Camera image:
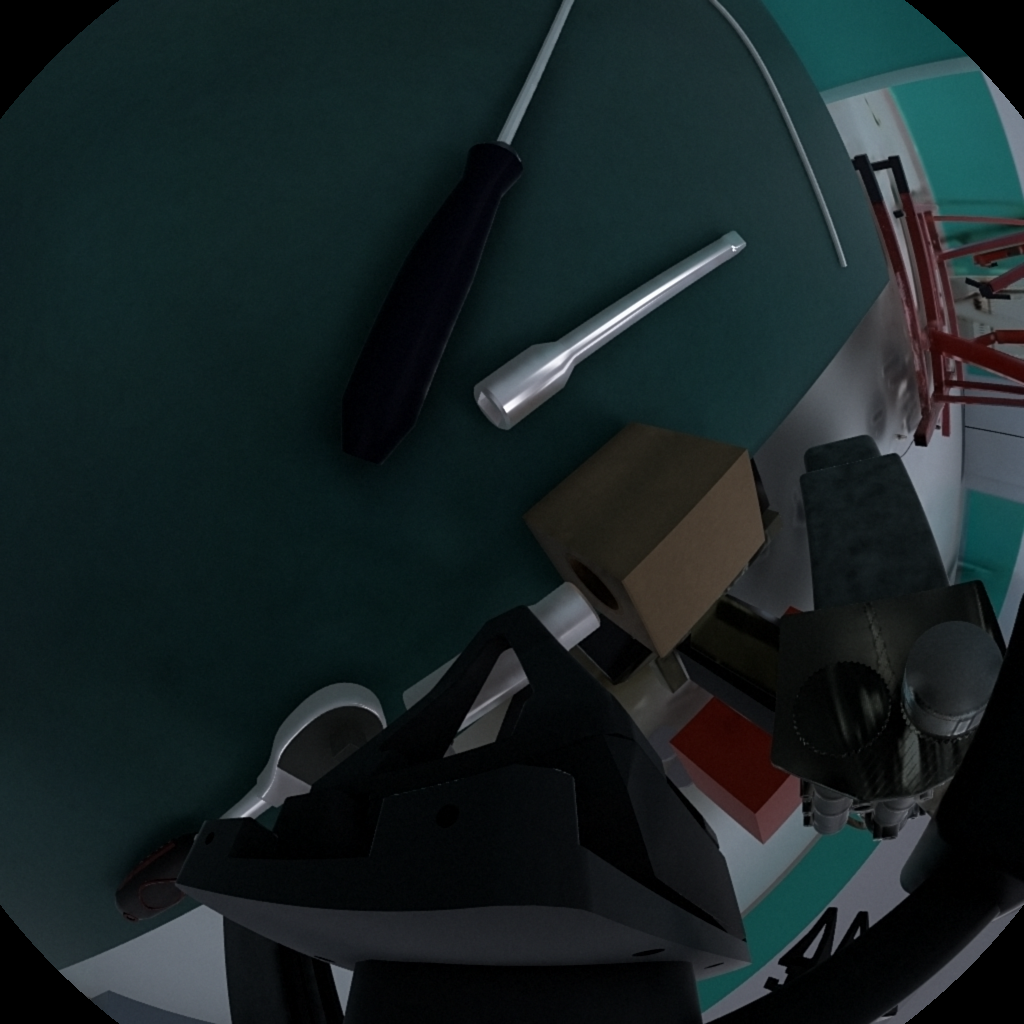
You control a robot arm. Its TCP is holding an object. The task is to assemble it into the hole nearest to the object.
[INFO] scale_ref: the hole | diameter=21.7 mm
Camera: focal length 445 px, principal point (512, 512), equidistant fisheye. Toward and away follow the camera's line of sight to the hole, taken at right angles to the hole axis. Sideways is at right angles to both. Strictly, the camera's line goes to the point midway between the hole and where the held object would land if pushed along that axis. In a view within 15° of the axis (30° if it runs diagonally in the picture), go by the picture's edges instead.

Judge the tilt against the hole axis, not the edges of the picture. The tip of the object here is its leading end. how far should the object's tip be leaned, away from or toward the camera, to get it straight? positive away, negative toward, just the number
+2°
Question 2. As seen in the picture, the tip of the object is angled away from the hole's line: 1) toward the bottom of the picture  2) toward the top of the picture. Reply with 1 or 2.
1
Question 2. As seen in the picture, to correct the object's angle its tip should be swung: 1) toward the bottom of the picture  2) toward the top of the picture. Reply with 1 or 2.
2
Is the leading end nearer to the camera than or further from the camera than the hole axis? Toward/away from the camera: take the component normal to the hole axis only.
further
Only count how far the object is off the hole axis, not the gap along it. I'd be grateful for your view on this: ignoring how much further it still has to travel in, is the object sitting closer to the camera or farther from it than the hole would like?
farther
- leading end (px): (584, 602)
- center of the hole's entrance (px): (593, 584)
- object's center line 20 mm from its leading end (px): (534, 640)
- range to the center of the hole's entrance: 13.8 cm
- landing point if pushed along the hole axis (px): (595, 592)
